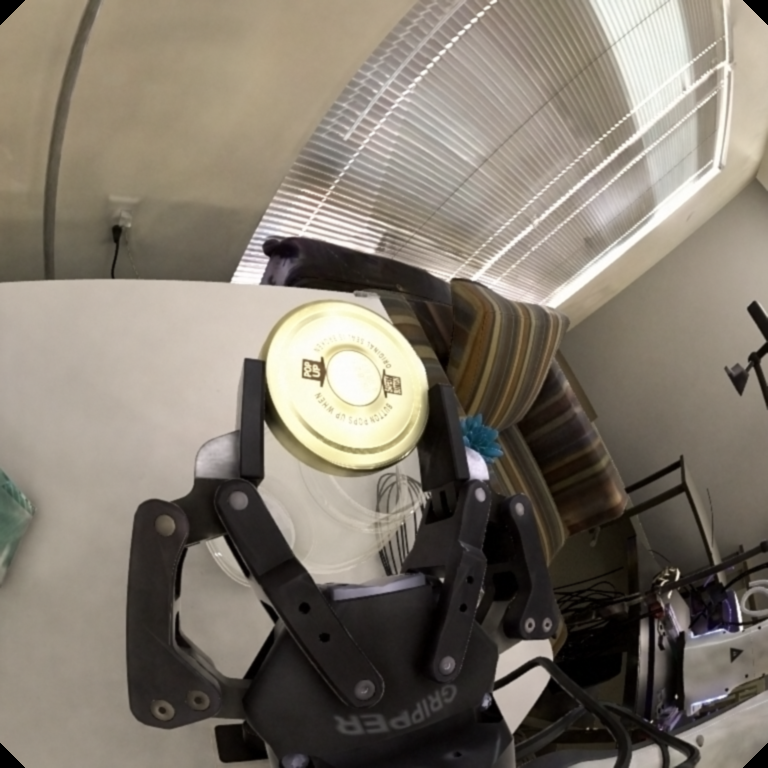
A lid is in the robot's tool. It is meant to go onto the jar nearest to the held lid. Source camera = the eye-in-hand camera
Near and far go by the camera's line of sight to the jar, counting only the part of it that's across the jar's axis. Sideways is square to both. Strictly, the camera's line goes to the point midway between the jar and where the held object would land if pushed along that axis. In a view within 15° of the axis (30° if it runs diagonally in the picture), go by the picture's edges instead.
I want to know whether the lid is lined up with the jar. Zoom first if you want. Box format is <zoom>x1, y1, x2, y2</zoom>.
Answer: <zoom>90, 160, 490, 560</zoom>
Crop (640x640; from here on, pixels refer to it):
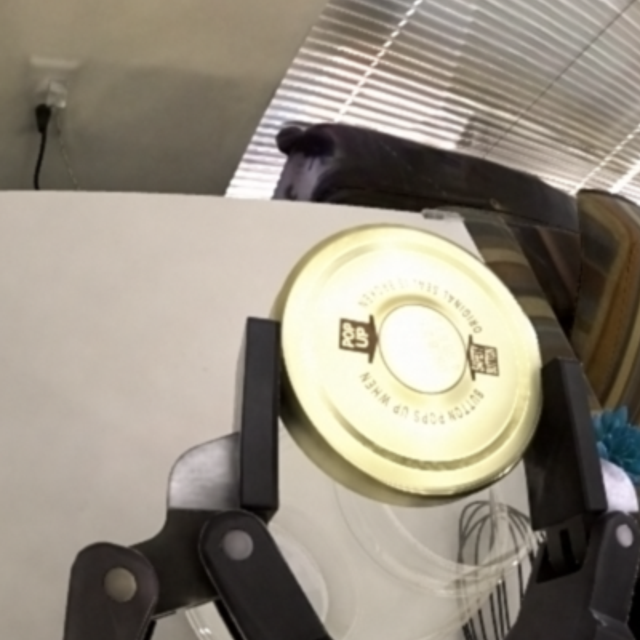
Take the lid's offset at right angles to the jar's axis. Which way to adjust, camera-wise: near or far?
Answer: Far.
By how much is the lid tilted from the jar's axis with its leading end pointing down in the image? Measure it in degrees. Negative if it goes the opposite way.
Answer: -3
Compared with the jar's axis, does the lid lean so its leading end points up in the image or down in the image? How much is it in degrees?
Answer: 3° up
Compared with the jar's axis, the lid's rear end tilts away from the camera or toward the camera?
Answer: Toward
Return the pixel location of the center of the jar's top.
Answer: x=463, y=466
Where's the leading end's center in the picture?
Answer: x=405, y=364
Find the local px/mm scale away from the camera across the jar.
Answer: 2.8
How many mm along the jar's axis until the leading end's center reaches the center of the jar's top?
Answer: 13.5 mm
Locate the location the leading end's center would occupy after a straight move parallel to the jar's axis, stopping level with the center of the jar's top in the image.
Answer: x=378, y=392
